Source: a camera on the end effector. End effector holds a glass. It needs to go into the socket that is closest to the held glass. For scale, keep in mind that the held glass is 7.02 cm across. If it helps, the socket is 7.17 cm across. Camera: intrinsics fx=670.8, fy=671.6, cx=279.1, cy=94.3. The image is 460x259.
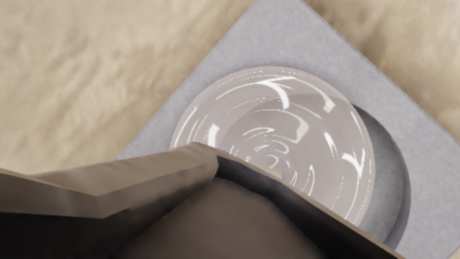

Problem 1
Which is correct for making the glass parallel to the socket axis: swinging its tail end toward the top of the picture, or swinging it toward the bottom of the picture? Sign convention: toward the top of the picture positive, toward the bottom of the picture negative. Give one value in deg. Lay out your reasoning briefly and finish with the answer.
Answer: Leading end at (271, 168)
10 mm back along its center line: (269, 174)
If it were straight, that would be at (269, 174)
The difference has a component of 0.0 px toward the top of the picture
At about 3.02 px/mm, that's 0.0 / 3.02 = 0.0 mm
Its tail end leans asin(0.0 / 10) = 0° that way
Answer: 0
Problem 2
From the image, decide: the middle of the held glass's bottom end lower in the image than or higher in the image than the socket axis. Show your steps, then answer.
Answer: Leading end at (271, 168), socket at (306, 196)
Gap along the axis ≈ 3.0 mm
Pushed straight in, it lands at (271, 167)
Its miss has a component of 29.3 px toward the top of the picture
Scale that way ≈ 2.85 px/mm
Offset = 29.3 / 2.85 = 10.3 mm
Answer: higher
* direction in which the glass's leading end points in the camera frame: [0.06, -0.09, 0.99]
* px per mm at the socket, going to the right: 2.9
